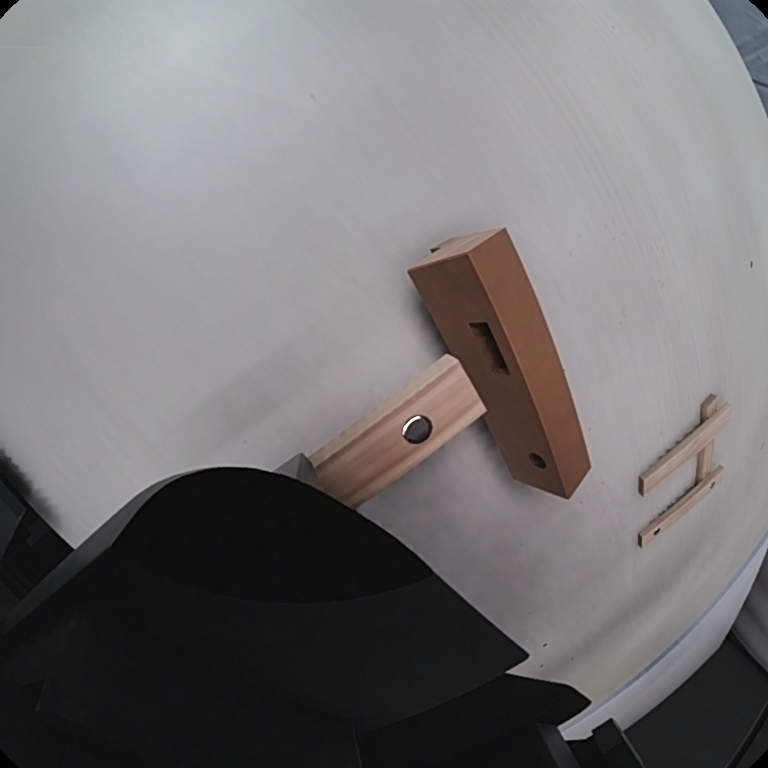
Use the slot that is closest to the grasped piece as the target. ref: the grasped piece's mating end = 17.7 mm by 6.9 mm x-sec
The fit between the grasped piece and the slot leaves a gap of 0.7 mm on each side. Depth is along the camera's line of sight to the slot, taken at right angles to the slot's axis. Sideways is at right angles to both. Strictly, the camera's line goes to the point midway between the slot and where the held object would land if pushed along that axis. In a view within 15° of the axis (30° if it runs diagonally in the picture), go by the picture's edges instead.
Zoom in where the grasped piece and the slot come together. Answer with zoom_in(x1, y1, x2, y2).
zoom_in(310, 140, 650, 480)
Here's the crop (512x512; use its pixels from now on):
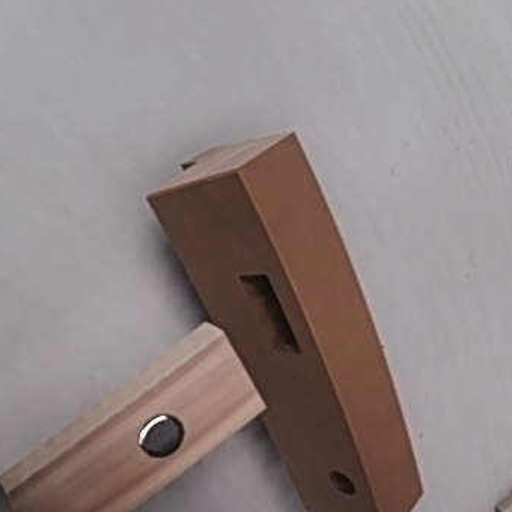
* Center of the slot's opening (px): (271, 314)
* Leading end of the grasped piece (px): (237, 364)
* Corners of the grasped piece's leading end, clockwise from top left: (205, 320), (223, 330), (267, 407), (249, 394)
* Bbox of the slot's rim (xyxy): [238, 274, 302, 353]
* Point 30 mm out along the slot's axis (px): (171, 407)
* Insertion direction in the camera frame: [0.73, -0.60, 0.33]
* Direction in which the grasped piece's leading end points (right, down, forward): [0.80, -0.60, 0.04]
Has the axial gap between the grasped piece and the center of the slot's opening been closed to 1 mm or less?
No
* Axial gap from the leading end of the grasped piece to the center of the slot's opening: 19 mm
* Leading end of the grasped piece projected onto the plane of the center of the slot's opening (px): (300, 303)
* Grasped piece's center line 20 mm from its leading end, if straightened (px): (157, 440)
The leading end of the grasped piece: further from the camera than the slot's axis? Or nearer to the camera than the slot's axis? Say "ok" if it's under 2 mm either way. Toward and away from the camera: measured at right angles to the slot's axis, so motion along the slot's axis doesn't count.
Nearer
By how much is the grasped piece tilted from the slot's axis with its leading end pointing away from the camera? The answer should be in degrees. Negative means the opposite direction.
-16
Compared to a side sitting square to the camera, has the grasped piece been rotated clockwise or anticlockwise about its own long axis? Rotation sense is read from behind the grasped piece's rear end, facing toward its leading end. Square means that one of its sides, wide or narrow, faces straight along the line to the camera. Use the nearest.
Clockwise
